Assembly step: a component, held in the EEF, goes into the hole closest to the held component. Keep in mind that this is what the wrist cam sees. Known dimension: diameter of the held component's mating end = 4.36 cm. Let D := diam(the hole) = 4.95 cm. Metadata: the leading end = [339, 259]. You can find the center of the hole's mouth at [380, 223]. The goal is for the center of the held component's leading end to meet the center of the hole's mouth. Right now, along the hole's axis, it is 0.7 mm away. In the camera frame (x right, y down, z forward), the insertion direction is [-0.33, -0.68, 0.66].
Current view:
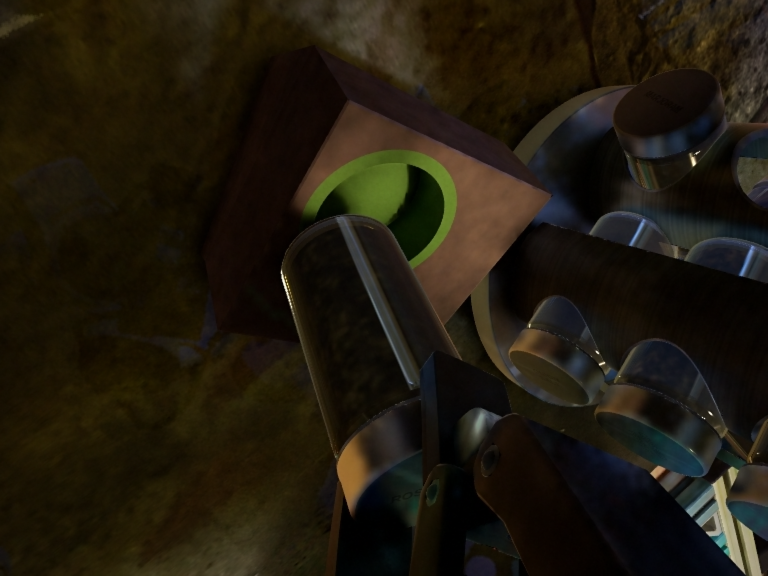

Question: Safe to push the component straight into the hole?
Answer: No. Move the component 19.1 mm to the right and 6.4 mm toward the viewer. Then guide it straight in.

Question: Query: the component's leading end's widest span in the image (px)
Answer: 116 px

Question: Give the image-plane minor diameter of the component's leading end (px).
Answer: 84 px

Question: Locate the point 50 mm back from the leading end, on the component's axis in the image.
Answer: [382, 363]

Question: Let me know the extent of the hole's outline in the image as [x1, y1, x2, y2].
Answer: [313, 163, 444, 275]

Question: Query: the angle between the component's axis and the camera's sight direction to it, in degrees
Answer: 43°

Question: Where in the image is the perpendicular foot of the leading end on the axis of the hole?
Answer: [381, 225]

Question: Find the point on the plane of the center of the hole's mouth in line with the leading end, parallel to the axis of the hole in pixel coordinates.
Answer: [338, 258]

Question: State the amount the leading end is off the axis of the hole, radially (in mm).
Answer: 20.2 mm
